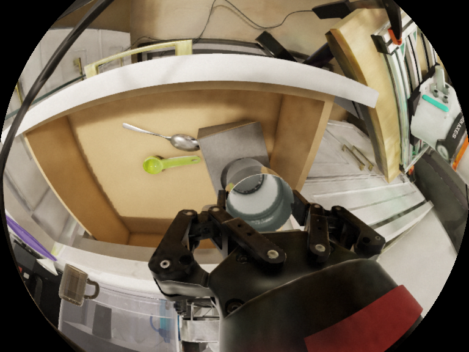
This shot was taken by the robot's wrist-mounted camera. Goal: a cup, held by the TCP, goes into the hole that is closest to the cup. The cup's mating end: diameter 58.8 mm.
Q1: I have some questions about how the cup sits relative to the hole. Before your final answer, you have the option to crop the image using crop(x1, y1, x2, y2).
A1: crop(180, 130, 320, 270)
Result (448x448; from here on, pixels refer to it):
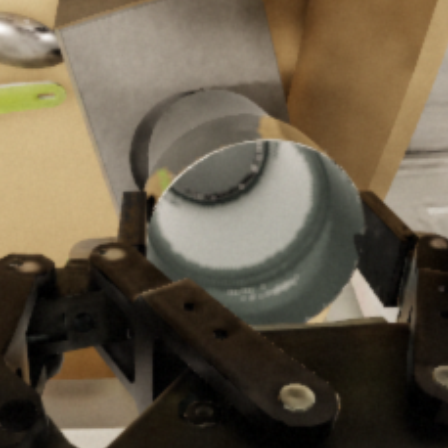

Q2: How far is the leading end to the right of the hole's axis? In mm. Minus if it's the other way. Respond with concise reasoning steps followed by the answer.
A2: Leading end at (210, 148), hole at (191, 153)
Gap along the axis ≈ 6.6 mm
Pushed straight in, it lands at (205, 145)
Its miss has a component of 14.2 px to the right
Scale that way ≈ 1.98 px/mm
Offset = 14.2 / 1.98 = 7.2 mm
Answer: 7.2

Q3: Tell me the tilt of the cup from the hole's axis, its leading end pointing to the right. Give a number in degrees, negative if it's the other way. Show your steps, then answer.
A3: Leading end at (210, 148)
50 mm back along its center line: (230, 189)
If it were straight, that would be at (258, 181)
The difference has a component of 26.8 px to the left
At about 2.41 px/mm, that's 26.8 / 2.41 = 11.1 mm
Its tail end leans asin(11.1 / 50) = 13° that way, so its leading end points to the right
Answer: 13

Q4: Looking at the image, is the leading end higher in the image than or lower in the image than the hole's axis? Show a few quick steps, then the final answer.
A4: Leading end at (210, 148), hole at (191, 153)
Gap along the axis ≈ 6.6 mm
Pushed straight in, it lands at (205, 145)
Its miss has a component of 7.4 px toward the top of the picture
Scale that way ≈ 2.03 px/mm
Offset = 7.4 / 2.03 = 3.6 mm
Answer: Higher

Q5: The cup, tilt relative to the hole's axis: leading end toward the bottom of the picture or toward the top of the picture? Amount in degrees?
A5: Up, 2°

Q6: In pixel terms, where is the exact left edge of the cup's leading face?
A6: (155, 149)

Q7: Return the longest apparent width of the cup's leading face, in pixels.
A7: 111 px

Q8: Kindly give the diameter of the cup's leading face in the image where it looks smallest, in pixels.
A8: 104 px

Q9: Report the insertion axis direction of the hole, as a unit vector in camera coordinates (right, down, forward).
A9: [-0.30, -0.25, 0.92]

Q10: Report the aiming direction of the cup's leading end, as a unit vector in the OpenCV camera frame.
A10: [-0.08, -0.30, 0.95]
